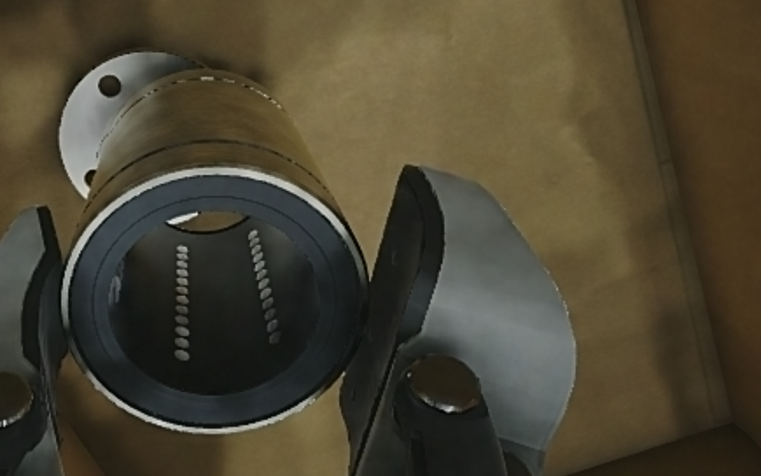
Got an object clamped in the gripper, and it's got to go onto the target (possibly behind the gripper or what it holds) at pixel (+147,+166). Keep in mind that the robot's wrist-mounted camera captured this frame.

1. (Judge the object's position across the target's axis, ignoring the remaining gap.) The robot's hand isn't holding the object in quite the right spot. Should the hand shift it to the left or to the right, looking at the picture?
It should shift it to the left.

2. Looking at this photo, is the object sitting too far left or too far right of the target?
It's sitting too far right.

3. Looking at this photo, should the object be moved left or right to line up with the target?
It should be moved left.

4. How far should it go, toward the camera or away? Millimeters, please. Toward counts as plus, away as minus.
-3.9 mm

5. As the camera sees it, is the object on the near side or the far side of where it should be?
the near side
